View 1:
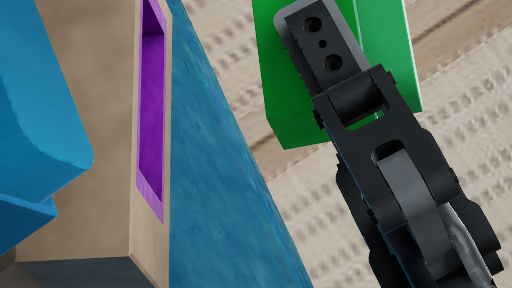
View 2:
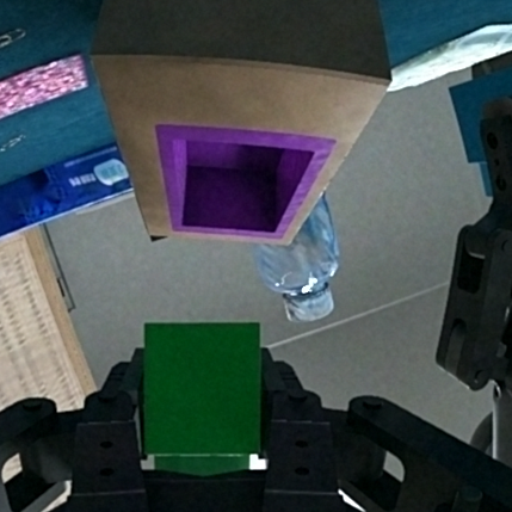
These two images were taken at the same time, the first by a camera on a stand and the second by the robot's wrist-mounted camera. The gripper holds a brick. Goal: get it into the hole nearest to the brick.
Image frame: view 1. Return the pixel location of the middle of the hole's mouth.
(152, 97)
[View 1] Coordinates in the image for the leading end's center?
(265, 56)
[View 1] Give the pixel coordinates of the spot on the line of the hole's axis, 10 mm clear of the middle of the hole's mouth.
(180, 95)
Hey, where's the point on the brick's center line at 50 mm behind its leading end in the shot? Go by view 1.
(403, 28)
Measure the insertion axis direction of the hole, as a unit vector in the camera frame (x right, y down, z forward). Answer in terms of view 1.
[-0.99, 0.06, 0.12]
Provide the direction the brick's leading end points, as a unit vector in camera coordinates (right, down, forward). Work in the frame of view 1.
[-0.97, 0.18, 0.16]
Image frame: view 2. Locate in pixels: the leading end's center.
(201, 324)
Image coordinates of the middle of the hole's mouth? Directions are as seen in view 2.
(234, 195)
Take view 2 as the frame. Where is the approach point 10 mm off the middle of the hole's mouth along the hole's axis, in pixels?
(233, 225)
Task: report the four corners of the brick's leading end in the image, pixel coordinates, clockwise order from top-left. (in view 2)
(143, 322), (260, 322), (240, 325), (162, 325)
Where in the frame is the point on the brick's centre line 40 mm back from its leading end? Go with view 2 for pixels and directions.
(201, 444)
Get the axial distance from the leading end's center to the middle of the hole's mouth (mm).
39.1 mm
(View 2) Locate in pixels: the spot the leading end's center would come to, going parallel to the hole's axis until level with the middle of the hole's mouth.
(209, 211)
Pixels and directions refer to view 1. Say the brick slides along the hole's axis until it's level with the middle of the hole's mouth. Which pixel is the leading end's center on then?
(157, 64)
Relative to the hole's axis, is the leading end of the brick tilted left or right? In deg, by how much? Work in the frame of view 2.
left, 4°
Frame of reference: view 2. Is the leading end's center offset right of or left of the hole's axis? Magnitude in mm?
left, 8.0 mm
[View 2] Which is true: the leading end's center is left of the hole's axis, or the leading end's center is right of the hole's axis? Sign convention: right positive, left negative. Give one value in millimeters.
-8.0
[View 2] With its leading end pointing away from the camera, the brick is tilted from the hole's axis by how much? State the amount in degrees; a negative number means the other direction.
-6
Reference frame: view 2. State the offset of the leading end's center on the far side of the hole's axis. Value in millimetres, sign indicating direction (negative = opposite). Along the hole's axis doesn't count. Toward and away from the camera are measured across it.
16.0
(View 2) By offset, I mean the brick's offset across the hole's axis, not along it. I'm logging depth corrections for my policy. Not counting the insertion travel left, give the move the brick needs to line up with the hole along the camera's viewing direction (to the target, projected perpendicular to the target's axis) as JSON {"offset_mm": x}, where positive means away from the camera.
{"offset_mm": -16.0}
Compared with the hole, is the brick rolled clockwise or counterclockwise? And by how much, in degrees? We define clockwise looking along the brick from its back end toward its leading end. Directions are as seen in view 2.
0°
